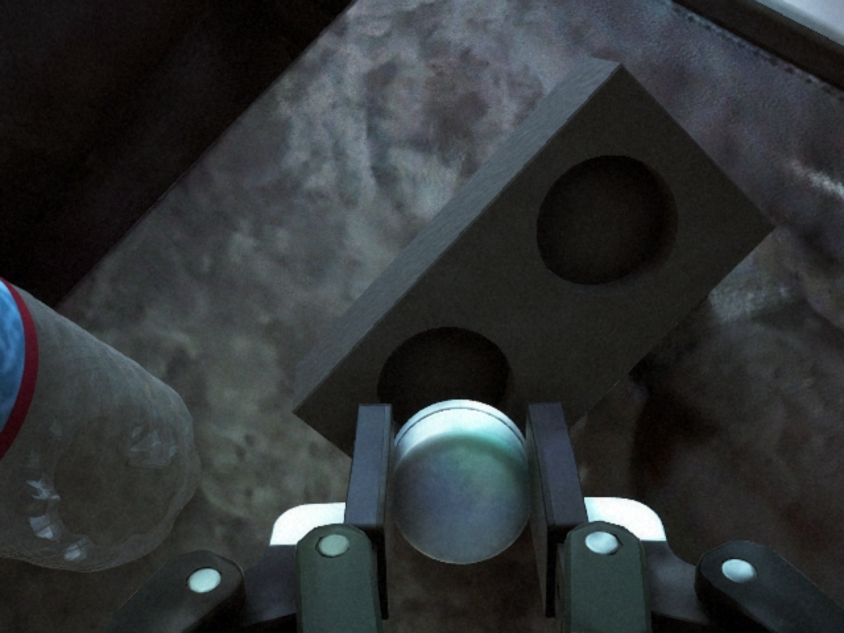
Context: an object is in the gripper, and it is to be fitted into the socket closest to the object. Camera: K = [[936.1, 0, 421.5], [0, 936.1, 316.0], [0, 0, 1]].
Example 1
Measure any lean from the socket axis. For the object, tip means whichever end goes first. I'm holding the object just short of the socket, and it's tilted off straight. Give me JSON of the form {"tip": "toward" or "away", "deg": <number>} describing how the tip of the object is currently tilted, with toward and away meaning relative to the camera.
{"tip": "away", "deg": 7}
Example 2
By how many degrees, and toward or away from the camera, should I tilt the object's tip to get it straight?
7 degrees, toward the camera.
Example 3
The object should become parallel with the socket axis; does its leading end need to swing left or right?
Left
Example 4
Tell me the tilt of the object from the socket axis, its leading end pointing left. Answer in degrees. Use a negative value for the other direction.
-3
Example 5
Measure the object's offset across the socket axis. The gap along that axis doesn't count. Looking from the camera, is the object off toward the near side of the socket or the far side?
Far side
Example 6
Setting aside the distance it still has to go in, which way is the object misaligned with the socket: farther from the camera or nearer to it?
Farther
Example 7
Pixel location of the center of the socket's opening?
(446, 392)
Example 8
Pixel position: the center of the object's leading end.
(459, 467)
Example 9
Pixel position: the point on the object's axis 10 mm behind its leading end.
(461, 486)
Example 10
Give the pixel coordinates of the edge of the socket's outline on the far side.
(463, 452)
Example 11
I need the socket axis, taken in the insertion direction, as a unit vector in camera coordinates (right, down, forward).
[-0.09, -0.31, 0.95]
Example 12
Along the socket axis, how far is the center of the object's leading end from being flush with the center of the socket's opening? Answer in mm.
14 mm
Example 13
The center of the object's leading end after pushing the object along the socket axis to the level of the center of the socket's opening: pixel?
(451, 437)
